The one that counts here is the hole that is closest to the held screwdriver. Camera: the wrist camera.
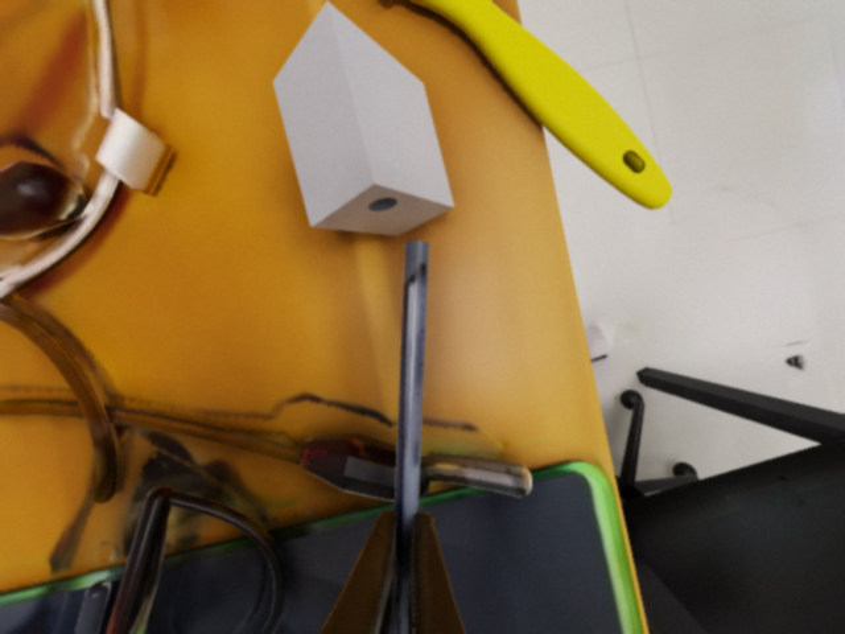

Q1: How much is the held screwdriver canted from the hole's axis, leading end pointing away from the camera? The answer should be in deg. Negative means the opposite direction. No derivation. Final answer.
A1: 0

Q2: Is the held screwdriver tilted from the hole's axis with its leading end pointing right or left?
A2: right

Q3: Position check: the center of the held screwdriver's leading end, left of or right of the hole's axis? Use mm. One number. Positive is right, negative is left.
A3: +6.7

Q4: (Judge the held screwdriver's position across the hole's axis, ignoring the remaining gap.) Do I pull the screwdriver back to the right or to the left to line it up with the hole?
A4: left

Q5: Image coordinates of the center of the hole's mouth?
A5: [382, 204]

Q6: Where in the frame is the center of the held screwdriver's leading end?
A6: [416, 243]

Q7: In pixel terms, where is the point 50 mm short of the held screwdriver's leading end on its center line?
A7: [410, 415]

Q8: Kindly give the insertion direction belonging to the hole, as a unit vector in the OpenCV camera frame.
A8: [-0.25, -0.97, -0.02]

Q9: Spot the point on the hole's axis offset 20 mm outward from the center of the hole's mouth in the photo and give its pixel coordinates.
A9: [400, 272]

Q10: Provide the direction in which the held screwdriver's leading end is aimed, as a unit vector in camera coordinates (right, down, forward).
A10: [0.04, -1.00, -0.02]

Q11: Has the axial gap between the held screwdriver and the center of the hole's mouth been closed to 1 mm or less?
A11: no

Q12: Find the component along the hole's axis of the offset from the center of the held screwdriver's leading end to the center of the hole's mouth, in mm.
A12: 13.1 mm

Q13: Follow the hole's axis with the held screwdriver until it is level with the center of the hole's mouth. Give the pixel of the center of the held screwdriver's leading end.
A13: [405, 199]
